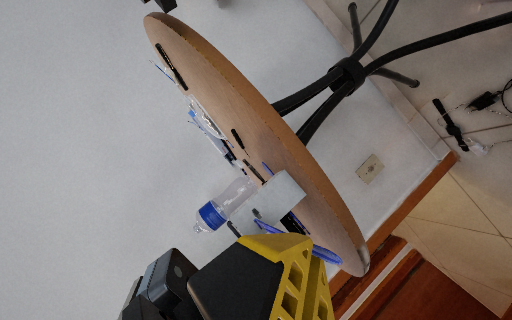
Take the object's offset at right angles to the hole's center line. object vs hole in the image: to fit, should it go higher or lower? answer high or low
high
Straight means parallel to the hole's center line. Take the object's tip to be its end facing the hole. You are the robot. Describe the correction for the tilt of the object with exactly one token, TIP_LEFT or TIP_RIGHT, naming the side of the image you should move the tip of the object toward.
TIP_RIGHT
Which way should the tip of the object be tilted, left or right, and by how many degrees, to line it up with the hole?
Right, 27 degrees
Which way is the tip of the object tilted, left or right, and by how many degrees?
Left, 27 degrees
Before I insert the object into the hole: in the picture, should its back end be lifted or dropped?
Lifted
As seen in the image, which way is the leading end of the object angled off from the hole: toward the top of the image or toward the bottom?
top
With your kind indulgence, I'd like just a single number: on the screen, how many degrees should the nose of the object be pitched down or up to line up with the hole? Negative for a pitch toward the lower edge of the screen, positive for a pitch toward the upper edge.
-6°
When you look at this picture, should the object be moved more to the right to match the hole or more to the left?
right
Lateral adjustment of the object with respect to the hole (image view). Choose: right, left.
Right
